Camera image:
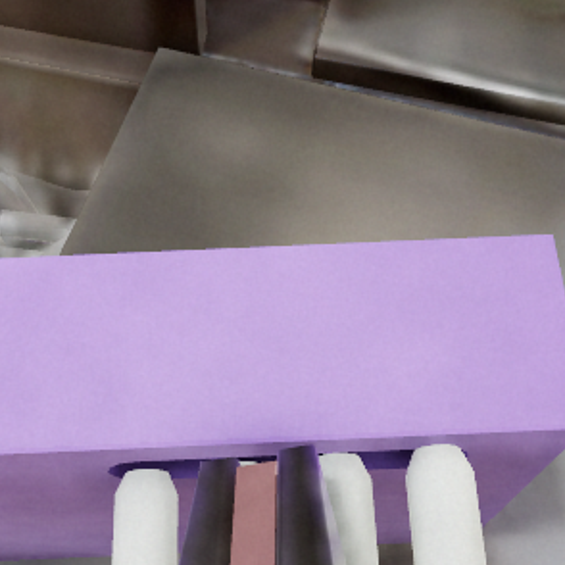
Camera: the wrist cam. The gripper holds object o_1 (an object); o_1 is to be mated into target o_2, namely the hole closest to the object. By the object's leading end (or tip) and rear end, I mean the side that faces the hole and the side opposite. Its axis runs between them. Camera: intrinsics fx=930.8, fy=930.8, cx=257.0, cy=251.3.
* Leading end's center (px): (288, 462)
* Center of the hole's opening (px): (288, 464)
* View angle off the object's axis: 76°
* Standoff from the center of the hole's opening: 0.7 mm
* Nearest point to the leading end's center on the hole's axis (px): (288, 469)
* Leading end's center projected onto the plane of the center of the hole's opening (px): (287, 457)
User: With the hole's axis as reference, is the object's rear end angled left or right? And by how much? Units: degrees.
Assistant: Left, 1°
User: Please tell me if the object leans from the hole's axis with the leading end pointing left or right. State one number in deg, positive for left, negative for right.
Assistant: -1
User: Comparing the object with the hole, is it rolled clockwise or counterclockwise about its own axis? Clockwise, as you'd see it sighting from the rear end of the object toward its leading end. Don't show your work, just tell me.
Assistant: Counterclockwise
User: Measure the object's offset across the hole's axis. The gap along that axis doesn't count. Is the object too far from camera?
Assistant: No
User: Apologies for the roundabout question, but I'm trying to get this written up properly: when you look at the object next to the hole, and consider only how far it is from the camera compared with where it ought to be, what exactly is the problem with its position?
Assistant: It's too close to the camera
